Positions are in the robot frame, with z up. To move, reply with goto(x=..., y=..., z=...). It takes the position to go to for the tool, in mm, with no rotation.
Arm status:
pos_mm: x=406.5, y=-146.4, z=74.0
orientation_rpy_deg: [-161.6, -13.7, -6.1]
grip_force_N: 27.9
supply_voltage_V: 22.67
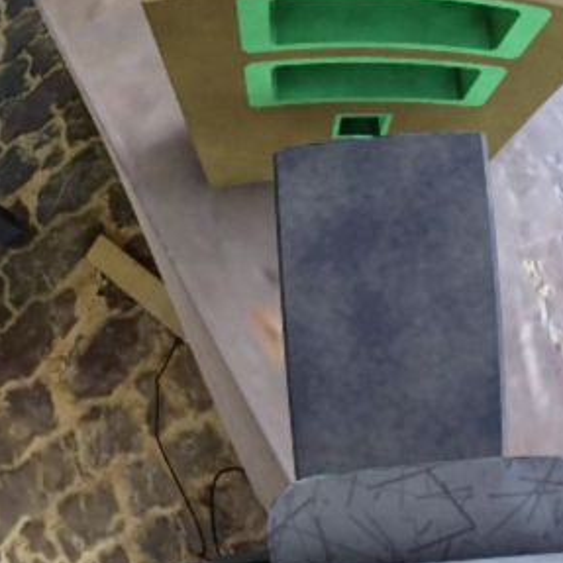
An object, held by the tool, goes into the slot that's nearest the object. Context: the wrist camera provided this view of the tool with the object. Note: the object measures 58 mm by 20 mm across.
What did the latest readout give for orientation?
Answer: [-161.6, -13.7, -6.1]
